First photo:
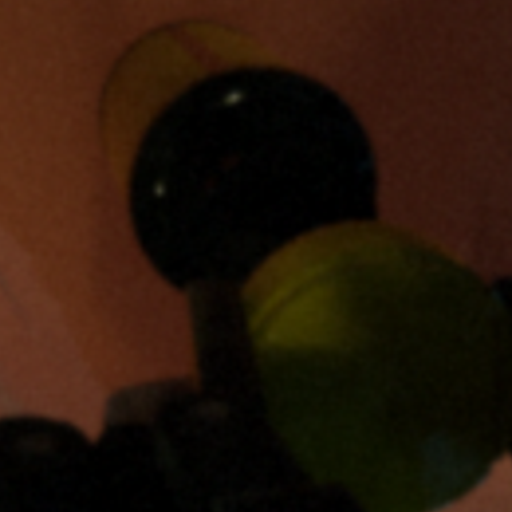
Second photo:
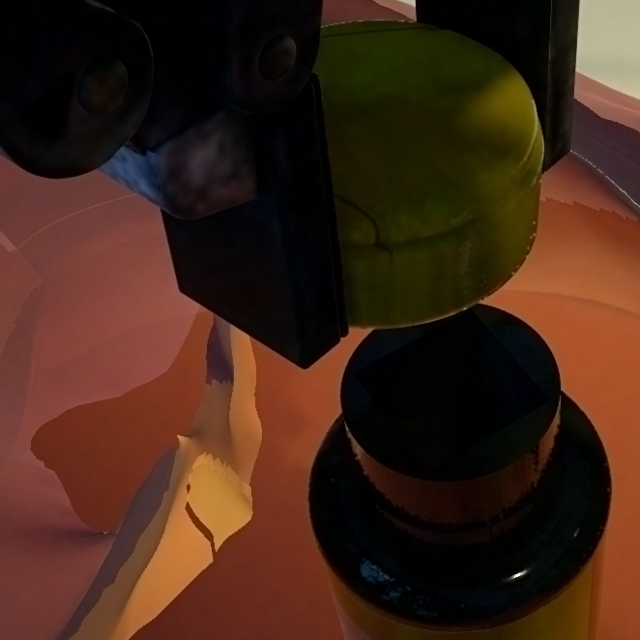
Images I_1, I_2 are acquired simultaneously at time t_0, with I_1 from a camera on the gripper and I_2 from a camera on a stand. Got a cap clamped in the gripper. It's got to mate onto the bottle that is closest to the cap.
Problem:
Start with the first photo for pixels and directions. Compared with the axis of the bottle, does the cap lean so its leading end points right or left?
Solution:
right

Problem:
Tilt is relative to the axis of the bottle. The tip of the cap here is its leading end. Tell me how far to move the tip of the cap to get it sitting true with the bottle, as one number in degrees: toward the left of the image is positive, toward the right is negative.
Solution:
5°

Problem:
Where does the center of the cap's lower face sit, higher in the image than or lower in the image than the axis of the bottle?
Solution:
lower

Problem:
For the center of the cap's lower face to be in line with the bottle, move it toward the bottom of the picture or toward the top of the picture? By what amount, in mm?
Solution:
up, 6.8 mm

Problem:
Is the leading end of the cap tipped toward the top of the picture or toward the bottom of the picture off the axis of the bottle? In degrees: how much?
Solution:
up, 2 deg
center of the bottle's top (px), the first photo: (287, 234)
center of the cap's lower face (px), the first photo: (358, 348)
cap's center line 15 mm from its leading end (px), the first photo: (381, 396)
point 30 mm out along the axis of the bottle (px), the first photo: (335, 294)
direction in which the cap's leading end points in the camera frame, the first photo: [-0.02, -0.33, 0.95]
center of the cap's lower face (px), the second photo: (382, 215)
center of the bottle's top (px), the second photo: (451, 386)
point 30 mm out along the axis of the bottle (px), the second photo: (438, 253)
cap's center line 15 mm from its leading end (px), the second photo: (374, 122)
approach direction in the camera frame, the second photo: [-0.01, 0.62, 0.79]
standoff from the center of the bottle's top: 34.8 mm
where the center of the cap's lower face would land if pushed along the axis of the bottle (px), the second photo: (405, 374)
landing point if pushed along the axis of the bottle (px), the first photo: (300, 271)

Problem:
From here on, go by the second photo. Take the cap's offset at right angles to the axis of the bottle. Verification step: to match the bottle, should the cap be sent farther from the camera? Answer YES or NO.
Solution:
NO
